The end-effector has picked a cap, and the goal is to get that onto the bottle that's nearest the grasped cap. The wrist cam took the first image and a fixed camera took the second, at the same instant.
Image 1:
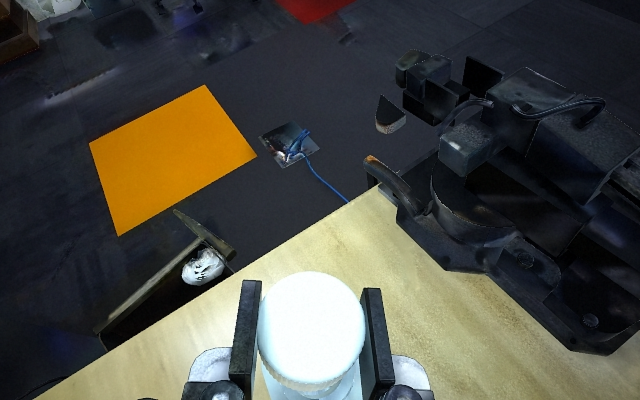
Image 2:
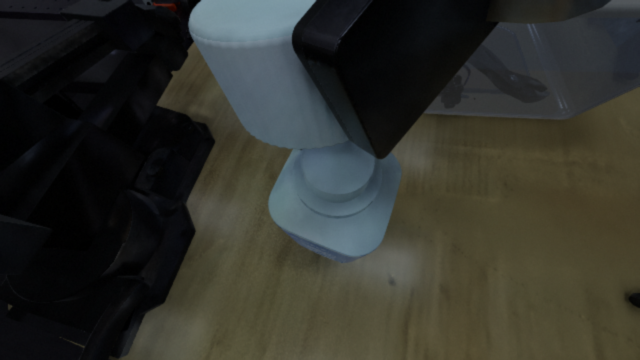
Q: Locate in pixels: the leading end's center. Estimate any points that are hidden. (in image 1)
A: (308, 336)

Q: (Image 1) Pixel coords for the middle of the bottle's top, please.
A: (311, 362)

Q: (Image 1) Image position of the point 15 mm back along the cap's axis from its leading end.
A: (310, 326)

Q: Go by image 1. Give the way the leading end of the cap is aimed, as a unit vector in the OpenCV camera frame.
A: [-0.08, 0.53, 0.84]

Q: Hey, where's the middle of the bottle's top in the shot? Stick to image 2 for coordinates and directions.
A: (337, 159)

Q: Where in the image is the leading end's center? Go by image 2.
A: (319, 88)

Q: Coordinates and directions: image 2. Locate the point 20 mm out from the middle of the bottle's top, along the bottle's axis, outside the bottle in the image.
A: (339, 127)

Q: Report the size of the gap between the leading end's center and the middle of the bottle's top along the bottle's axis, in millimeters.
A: 33.8

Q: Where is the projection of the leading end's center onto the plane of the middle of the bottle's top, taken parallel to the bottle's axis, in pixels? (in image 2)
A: (323, 155)

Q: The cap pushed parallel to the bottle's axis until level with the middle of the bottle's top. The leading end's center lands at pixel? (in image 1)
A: (322, 355)

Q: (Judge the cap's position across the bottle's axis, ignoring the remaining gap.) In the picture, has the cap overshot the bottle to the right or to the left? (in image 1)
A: It has overshot to the right.

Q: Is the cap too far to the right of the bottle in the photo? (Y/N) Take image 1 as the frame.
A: Y

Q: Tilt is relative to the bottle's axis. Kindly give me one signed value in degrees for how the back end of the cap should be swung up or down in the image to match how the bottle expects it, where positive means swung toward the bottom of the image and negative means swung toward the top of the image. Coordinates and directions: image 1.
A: -2°

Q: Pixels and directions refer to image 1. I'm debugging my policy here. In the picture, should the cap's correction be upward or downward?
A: Downward

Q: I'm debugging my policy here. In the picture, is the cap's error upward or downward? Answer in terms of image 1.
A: Upward

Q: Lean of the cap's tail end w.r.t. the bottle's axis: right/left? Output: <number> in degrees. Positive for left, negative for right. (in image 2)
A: 8

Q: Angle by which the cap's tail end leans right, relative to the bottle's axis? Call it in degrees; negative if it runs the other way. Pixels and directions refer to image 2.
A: -8

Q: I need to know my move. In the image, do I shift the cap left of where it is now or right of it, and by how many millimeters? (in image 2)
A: Right of it, 5.4 mm

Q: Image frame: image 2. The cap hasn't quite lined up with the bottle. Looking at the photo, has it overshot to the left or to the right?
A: It has overshot to the left.
